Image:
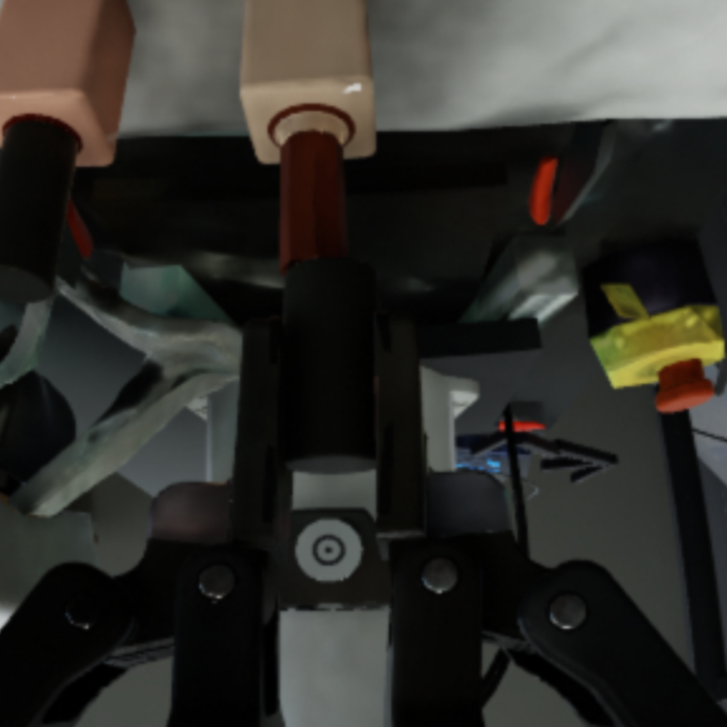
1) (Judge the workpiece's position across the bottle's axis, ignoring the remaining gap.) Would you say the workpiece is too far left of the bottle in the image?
No
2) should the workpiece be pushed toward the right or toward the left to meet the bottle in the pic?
toward the left
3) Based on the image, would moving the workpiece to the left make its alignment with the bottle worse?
No
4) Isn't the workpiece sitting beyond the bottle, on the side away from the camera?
No
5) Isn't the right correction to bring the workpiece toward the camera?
No
